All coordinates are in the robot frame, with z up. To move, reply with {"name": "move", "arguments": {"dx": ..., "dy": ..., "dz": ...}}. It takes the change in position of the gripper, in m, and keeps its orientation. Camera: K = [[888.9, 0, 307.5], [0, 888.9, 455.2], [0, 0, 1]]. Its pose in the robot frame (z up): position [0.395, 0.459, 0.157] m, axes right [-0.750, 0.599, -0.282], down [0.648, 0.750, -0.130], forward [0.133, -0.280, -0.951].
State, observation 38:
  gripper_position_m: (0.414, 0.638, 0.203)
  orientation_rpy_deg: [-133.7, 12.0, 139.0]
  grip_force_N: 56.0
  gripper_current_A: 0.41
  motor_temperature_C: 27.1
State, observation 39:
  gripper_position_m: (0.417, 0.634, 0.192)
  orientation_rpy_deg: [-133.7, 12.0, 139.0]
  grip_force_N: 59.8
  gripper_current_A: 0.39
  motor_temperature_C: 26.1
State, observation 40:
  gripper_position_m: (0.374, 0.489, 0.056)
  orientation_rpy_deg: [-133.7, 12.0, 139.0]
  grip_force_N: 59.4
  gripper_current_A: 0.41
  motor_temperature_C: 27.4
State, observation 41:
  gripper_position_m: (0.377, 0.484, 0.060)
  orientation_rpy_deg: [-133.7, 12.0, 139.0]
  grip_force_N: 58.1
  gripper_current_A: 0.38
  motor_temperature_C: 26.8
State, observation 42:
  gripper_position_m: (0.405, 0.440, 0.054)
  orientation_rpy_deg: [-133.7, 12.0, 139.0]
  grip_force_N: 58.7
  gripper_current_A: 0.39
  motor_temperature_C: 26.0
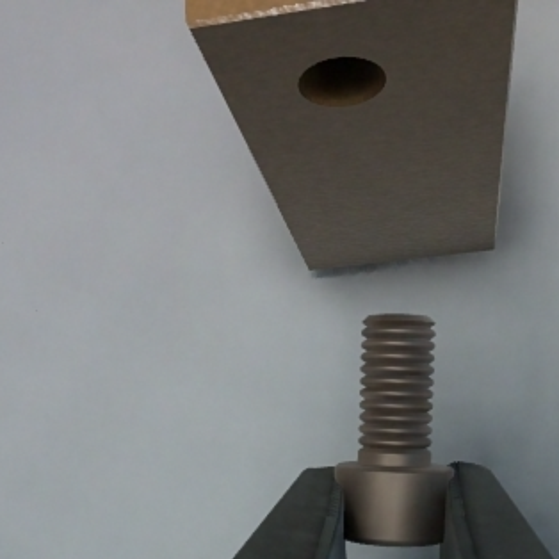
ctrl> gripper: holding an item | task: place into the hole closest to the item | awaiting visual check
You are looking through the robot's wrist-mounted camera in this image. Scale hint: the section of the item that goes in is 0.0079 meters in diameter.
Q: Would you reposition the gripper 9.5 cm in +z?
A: {"name": "move", "arguments": {"dx": 0.000, "dy": 0.000, "dz": 0.095}}
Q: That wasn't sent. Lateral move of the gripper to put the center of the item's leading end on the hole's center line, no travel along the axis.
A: {"name": "move", "arguments": {"dx": 0.004, "dy": -0.003, "dz": -0.003}}
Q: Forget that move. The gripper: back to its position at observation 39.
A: {"name": "move", "arguments": {"dx": 0.012, "dy": 0.194, "dz": 0.138}}
